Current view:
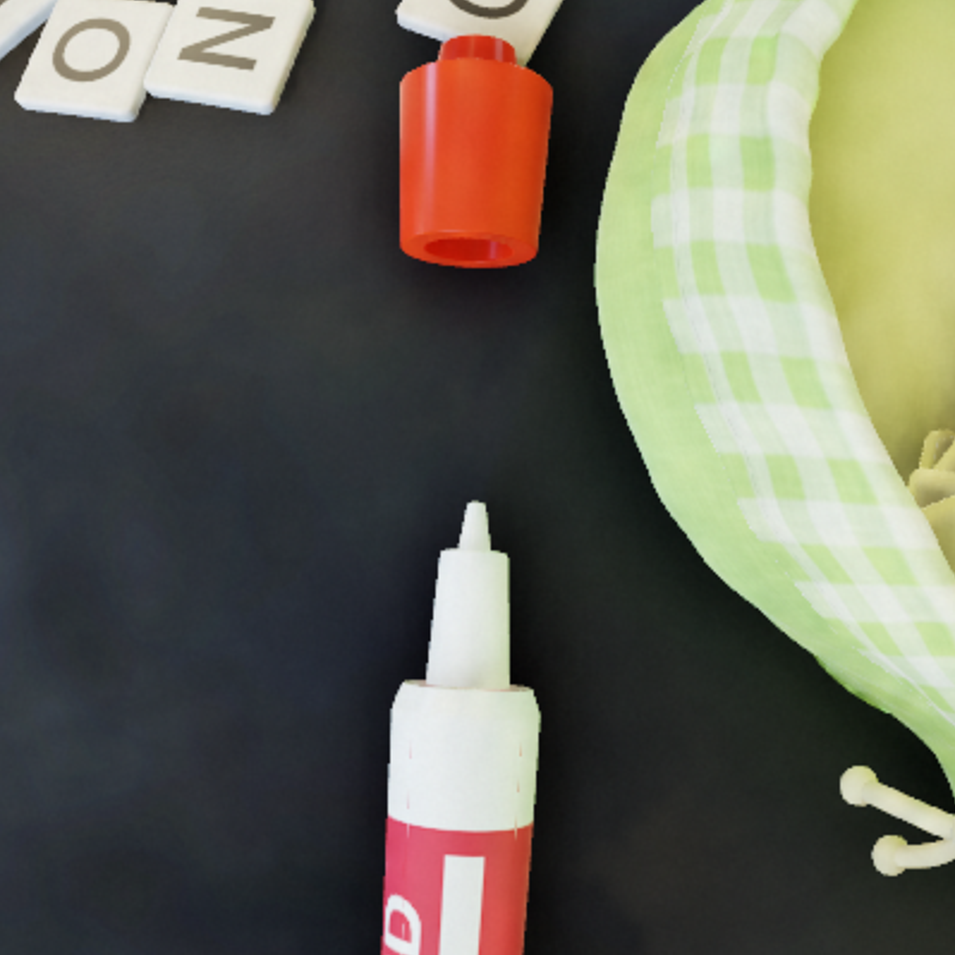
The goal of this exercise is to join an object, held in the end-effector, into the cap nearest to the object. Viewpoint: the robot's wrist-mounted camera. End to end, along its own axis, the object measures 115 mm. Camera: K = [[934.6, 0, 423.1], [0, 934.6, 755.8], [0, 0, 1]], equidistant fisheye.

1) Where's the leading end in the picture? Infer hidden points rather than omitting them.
(476, 502)
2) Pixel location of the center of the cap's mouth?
(468, 250)
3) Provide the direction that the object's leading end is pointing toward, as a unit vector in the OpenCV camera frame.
[0.05, -0.99, -0.14]
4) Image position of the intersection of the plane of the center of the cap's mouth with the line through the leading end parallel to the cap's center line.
(488, 256)
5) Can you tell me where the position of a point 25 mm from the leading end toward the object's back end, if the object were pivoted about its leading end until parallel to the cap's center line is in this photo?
(465, 705)
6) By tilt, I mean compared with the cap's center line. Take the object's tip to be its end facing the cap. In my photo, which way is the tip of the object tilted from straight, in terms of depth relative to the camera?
Away from the camera
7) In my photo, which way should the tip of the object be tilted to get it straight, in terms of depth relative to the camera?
Toward the camera
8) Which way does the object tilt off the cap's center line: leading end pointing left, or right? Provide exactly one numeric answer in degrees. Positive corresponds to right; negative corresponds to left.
-0.2
